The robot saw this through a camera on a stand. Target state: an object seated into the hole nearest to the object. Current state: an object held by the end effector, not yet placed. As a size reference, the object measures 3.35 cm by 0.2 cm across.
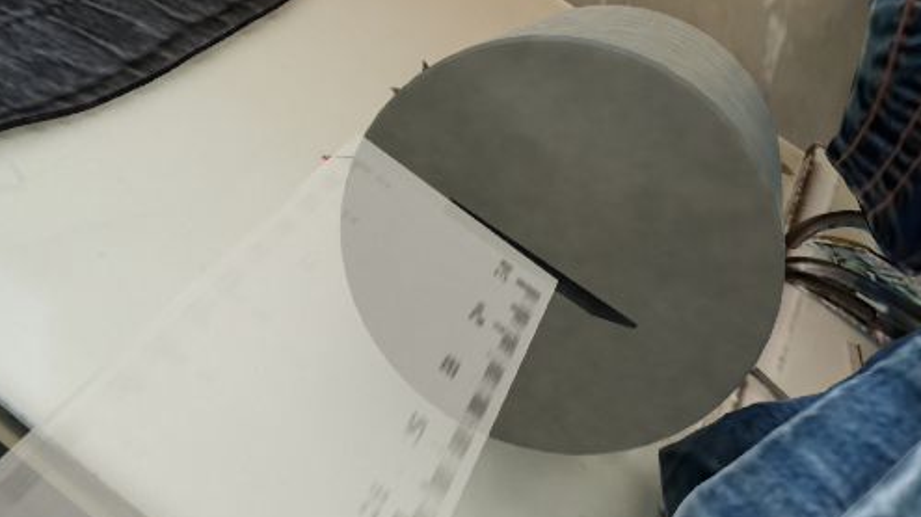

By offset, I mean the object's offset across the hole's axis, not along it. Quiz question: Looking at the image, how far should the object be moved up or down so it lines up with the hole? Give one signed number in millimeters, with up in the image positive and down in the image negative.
-12.9 mm
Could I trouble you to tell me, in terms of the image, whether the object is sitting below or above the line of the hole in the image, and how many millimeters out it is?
Above, 12.9 mm
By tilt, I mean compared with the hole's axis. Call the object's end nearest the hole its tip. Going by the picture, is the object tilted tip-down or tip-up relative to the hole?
tip-up
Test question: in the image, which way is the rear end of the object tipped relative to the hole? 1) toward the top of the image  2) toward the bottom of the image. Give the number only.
2
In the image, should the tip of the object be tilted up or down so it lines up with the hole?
down
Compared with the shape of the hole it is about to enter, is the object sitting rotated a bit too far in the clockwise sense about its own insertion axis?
Yes
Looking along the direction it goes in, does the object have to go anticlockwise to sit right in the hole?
Yes
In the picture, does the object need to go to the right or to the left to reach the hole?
It needs to go to the right.
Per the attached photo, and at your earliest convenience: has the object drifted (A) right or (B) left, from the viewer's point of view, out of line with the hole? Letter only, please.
B
